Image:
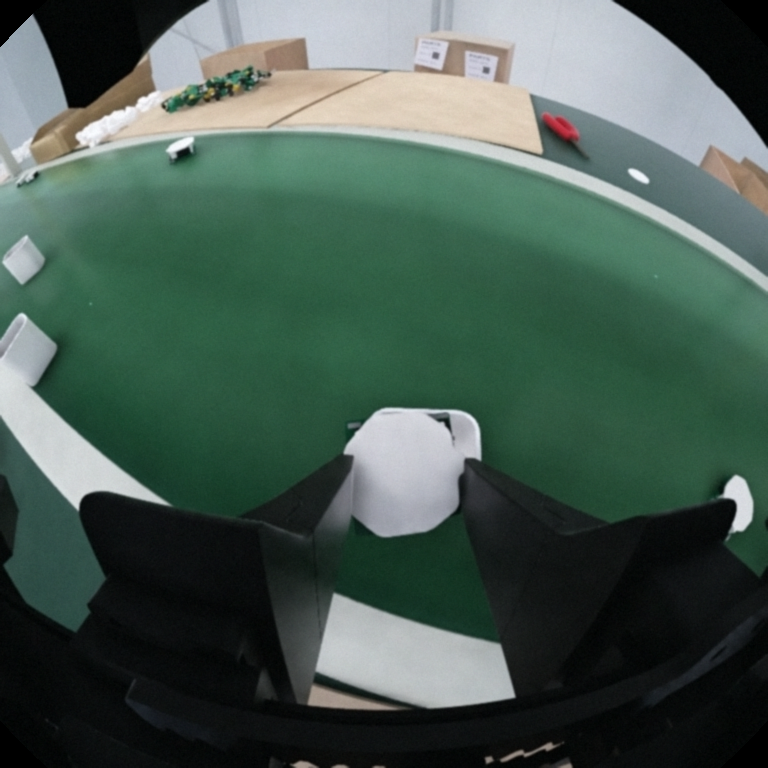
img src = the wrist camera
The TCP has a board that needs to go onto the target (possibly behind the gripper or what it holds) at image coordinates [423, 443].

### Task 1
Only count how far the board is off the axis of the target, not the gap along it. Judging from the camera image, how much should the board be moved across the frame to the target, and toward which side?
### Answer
4 mm toward the right
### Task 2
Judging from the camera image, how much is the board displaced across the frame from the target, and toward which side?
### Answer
4 mm toward the left
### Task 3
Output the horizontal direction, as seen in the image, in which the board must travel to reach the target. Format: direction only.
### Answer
right
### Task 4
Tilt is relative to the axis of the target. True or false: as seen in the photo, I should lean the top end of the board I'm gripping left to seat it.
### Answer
True
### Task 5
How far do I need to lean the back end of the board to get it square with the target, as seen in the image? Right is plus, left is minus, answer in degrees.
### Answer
-8°
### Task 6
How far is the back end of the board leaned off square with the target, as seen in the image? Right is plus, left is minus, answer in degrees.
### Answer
8°
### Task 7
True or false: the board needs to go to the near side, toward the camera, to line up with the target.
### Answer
False
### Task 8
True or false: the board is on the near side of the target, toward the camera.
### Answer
True
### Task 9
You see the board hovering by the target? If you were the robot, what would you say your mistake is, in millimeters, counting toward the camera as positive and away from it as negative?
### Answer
+14 mm
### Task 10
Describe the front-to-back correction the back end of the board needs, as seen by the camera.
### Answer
Leaning away from the camera
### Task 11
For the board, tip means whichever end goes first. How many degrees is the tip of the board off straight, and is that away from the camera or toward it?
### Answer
11°, away from the camera
